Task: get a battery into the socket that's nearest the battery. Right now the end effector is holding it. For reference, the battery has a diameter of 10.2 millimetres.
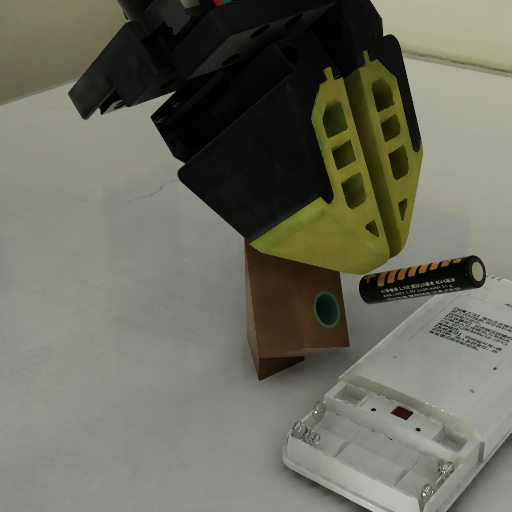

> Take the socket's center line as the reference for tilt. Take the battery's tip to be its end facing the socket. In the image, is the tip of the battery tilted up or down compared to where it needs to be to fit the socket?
up

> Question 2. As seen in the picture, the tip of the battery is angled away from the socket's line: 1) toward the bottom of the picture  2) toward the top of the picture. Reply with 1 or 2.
2

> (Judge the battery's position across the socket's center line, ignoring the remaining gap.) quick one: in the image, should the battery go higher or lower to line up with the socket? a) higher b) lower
b
